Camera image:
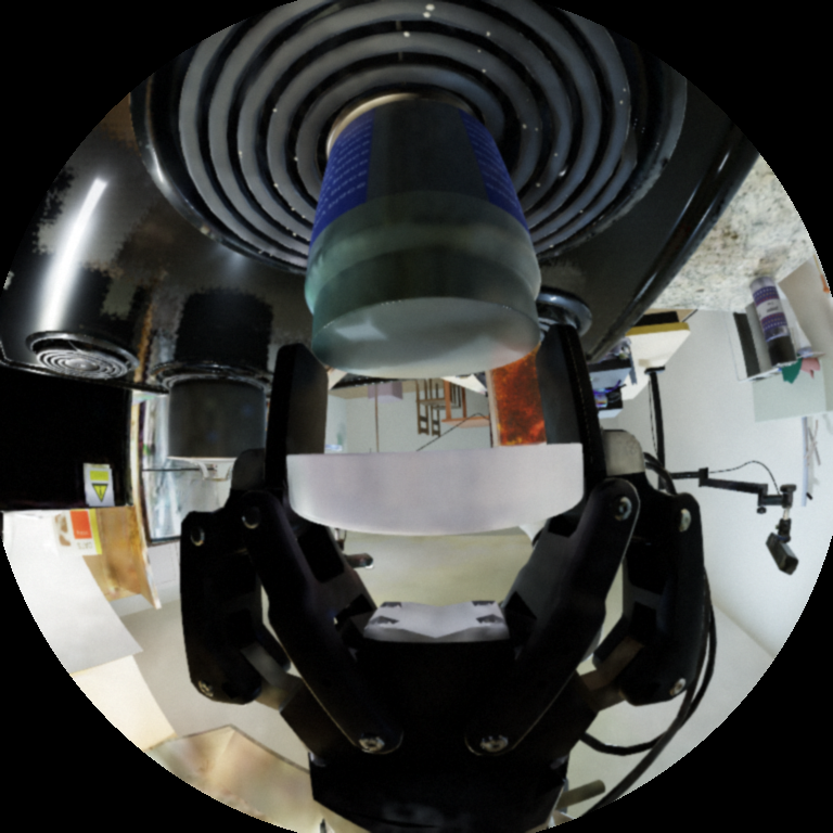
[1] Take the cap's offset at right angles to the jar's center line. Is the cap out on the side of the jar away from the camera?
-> No
